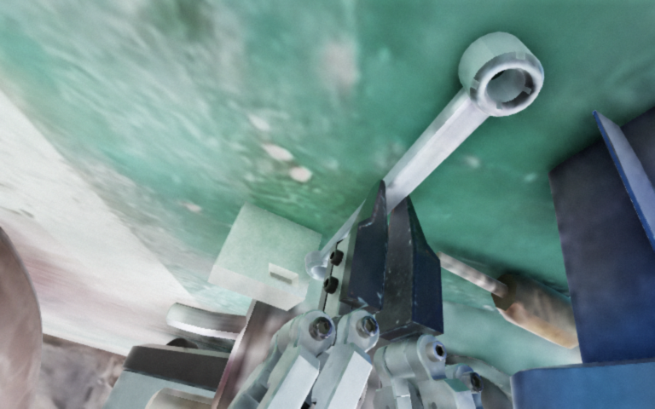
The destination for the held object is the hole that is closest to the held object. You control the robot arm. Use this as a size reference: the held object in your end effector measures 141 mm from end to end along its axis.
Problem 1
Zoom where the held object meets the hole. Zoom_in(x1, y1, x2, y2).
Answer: zoom_in(230, 220, 360, 350)
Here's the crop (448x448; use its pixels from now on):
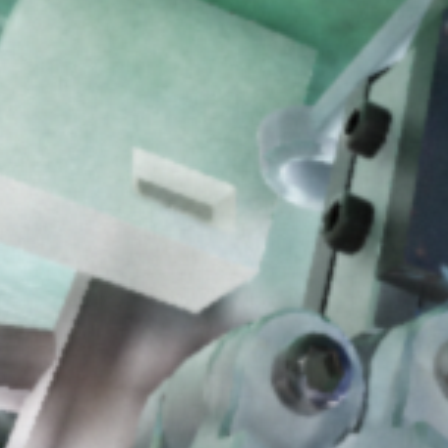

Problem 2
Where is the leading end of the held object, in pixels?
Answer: (291, 187)

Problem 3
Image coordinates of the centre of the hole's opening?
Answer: (183, 190)

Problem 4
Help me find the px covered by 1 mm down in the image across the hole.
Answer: 5.6

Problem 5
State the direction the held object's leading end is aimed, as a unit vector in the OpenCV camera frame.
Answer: [-0.46, 0.60, 0.65]

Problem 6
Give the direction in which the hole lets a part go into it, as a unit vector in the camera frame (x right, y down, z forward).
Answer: [-0.40, 0.47, 0.79]

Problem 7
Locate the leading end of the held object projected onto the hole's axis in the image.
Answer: (207, 167)

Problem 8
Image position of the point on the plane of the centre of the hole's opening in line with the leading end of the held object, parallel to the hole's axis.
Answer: (263, 209)

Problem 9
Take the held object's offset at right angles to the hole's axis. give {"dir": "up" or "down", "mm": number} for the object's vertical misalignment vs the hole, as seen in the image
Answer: {"dir": "down", "mm": 1.5}

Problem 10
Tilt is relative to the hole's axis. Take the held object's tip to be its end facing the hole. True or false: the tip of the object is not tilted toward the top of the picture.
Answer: True

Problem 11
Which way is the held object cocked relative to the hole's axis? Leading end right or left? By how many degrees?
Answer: 4.2° left

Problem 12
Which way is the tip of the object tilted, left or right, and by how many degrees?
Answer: Left, 4.2 degrees
